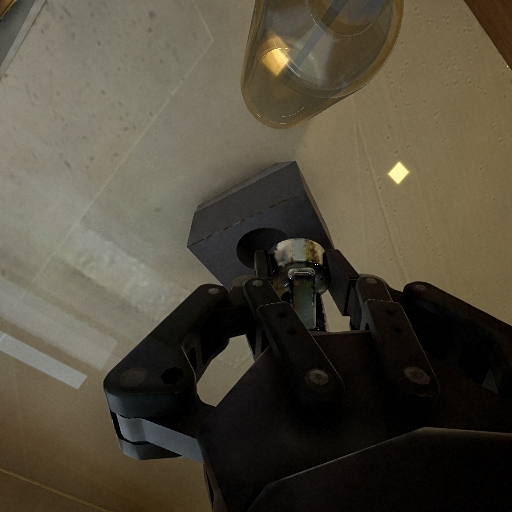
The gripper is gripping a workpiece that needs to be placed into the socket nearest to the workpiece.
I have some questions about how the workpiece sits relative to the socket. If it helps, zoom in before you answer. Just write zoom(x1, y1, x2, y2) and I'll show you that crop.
zoom(200, 200, 380, 380)
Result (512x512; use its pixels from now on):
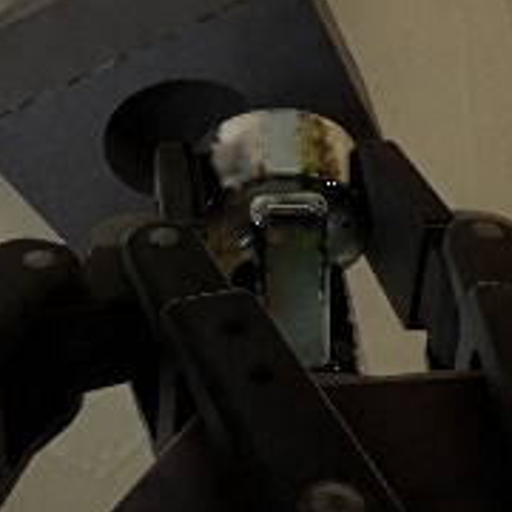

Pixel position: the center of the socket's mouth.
(184, 143)

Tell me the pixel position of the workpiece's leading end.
(271, 168)

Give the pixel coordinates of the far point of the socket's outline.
(194, 200)

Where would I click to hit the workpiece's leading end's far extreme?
(276, 223)

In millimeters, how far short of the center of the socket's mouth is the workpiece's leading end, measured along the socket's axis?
15.2 mm

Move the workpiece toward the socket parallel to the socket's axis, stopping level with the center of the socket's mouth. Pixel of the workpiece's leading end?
(262, 122)

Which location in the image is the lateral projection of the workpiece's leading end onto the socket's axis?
(187, 190)

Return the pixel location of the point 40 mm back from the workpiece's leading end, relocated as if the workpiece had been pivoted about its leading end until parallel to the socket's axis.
(301, 323)

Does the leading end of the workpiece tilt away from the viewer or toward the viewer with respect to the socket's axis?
Toward

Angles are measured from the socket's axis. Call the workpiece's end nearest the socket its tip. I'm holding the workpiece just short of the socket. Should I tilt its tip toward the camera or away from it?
Away from the camera.

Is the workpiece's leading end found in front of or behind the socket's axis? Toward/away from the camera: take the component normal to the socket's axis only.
In front

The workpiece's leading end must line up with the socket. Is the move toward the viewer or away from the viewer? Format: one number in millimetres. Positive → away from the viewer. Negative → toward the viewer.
3.1

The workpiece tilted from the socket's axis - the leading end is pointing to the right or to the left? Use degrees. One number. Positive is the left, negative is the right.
-3
